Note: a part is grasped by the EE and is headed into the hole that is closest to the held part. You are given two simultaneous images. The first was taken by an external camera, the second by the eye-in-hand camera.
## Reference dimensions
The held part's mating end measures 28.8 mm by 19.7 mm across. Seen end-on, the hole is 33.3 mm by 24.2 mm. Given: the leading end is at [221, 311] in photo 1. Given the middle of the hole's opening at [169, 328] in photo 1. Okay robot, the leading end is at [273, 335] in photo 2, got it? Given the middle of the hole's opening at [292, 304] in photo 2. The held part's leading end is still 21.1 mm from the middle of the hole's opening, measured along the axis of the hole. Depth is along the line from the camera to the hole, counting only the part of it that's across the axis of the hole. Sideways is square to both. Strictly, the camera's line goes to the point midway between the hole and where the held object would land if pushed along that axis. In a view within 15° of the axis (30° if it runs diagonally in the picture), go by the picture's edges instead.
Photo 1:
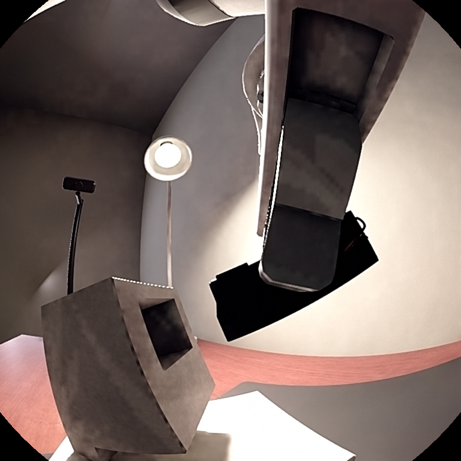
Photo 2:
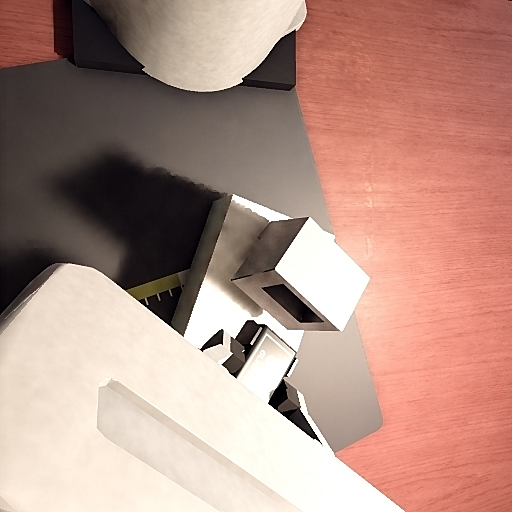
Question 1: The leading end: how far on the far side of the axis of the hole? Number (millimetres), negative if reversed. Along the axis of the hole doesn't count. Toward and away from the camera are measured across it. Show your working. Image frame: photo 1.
Photo 1: leading end at [221, 311], hole at [169, 328]
Photo 2: leading end at [273, 335], hole at [292, 304]
Let g be the gap along the axis, d the offset away from photo 1's camera, and s the offset downward in photo 1
s ≈ 0.3 mm
In photo 1 it looks 19.4 mm out along the axis: 0.91 g + 0.4 d = 19.4
In photo 2 it looks 0.3 mm across the axis (right is positive): 0.89 d - 0.46 s = 0.3
Solving: g = 21.1 mm, d = 0.5 mm
So: +0.5
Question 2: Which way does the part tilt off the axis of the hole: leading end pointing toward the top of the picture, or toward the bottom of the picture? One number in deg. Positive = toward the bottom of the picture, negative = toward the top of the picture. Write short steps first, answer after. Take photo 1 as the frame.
Leading end at [221, 311]
50 mm back along its center line: [340, 253]
If it were straight, that would be at [341, 255]
The difference has a component of 2.6 px toward the top of the picture
At about 2.52 px/mm, that's 2.6 / 2.52 = 1.0 mm
Its tail end leans asin(1.0 / 50) = 1° that way, so its leading end points toward the bottom of the picture
So: +1
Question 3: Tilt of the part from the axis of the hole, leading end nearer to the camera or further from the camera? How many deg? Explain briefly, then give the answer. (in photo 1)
Leading end at [221, 311]
50 mm back along its center line: [340, 253]
If it were straight, that would be at [341, 255]
The difference has a component of 0.1 px further from the camera
At about 1.17 px/mm, that's 0.1 / 1.17 = 0.1 mm
Its tail end leans asin(0.1 / 50) = 0° that way
So: 0°
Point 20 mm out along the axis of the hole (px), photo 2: [274, 333]
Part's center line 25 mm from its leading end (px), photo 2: [249, 376]
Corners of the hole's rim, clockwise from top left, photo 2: [260, 287], [283, 283], [325, 322], [299, 322]
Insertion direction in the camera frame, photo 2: [0.53, -0.74, 0.42]
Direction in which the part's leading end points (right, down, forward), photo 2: [0.52, -0.73, 0.44]
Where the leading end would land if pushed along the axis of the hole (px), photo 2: [292, 305]
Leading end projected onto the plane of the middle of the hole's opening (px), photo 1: [170, 328]
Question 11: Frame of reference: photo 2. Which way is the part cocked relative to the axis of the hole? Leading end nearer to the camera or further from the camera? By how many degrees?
Further, 1°
